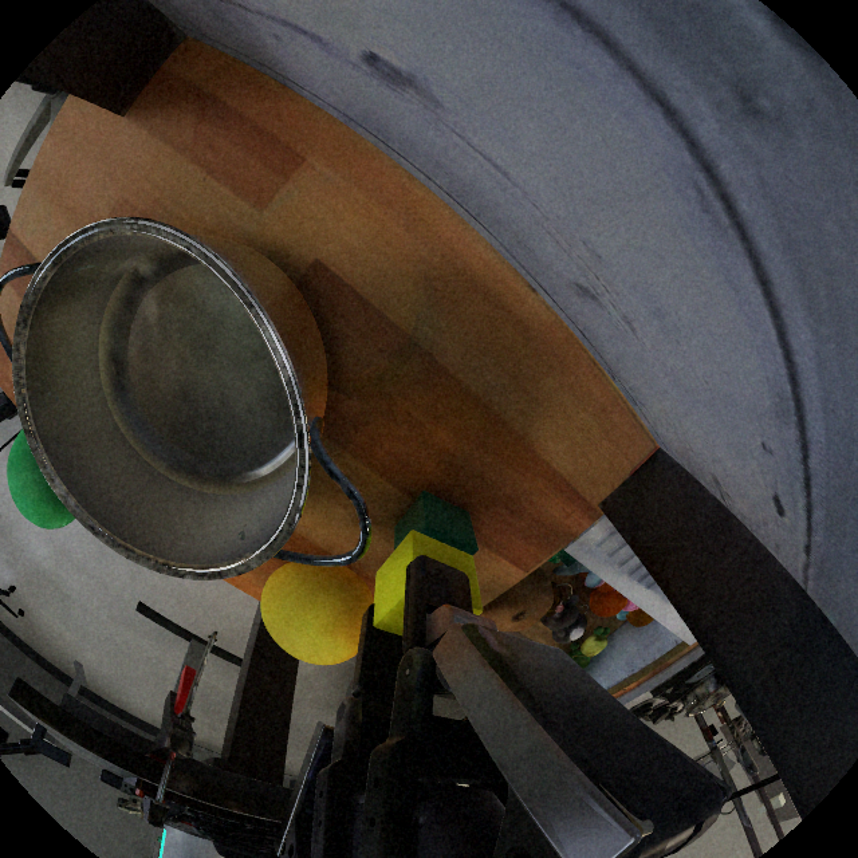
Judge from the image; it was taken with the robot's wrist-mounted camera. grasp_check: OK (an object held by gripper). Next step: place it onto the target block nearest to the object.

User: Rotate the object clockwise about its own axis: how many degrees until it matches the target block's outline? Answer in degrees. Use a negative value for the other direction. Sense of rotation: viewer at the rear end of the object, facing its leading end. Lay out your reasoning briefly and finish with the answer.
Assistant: Across its leading end, its midline runs from (392, 551) to (453, 575)
Matched to the target block, that would run from (392, 551) to (453, 576)
So it's rolled about 0°
Answer: 0
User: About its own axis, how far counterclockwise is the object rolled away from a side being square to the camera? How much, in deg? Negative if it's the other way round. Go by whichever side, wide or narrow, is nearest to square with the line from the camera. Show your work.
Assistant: Across its leading end, its midline runs from (392, 551) to (453, 575)
Square to the camera, that would run from (388, 565) to (459, 562)
So it's rolled about 34° clockwise
Answer: -34
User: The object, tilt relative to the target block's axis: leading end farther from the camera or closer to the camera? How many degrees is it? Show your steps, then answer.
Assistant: Leading end at (424, 564)
10 mm back along its center line: (424, 582)
If it were straight, that would be at (425, 582)
The difference has a component of 0.1 px closer to the camera
At about 1.64 px/mm, that's 0.1 / 1.64 = 0.1 mm
Its rear end leans asin(0.1 / 10) = 1° that way, so its leading end points farther from the camera
Answer: 1° farther
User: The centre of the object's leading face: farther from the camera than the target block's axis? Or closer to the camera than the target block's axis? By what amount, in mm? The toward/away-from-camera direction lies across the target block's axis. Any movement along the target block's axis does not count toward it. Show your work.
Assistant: Leading end at (424, 564), target block at (436, 559)
Gap along the axis ≈ 16.0 mm
Pushed straight on, it lands at (421, 538)
Its miss has a component of 22.2 px closer to the camera
Scale that way ≈ 1.56 px/mm
Offset = 22.2 / 1.56 = 14.2 mm
Answer: 14.2 mm closer
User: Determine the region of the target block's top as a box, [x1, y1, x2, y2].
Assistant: [392, 527, 480, 586]
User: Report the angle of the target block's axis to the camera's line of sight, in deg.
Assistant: 46
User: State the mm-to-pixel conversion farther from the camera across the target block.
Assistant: 1.5
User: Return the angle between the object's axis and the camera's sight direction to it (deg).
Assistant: 46
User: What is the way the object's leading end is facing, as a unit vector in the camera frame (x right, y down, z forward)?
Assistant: [-0.04, -0.43, 0.90]
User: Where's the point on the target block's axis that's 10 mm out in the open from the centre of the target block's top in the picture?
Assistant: (438, 575)
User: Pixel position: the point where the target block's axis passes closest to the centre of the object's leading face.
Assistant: (439, 585)
